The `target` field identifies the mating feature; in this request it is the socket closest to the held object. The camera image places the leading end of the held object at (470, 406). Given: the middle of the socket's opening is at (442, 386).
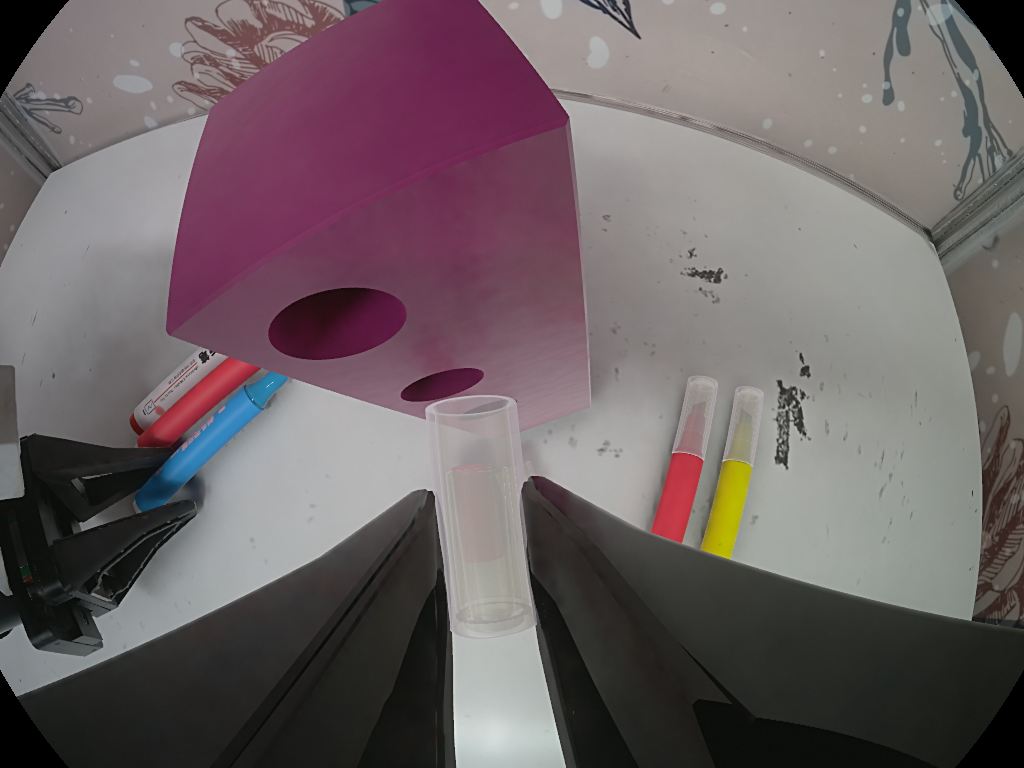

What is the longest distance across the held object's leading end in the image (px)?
91
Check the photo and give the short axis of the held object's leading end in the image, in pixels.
20
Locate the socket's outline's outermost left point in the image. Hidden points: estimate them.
(401, 398)
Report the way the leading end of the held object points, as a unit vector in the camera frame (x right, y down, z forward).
[-0.11, -0.96, 0.26]
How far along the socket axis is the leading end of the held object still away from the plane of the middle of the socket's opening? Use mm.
7.3 mm
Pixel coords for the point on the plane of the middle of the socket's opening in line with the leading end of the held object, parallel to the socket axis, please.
(459, 366)
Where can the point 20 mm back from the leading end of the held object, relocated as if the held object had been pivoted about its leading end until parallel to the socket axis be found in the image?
(507, 523)
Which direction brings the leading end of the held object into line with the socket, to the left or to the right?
Left
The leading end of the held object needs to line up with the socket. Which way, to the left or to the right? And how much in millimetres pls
3.8 mm left
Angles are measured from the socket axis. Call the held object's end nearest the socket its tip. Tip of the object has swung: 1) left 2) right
2
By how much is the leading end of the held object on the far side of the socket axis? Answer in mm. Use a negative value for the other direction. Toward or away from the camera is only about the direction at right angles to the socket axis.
-8.5
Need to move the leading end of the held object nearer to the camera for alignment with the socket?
No
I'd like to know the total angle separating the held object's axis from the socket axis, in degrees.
11
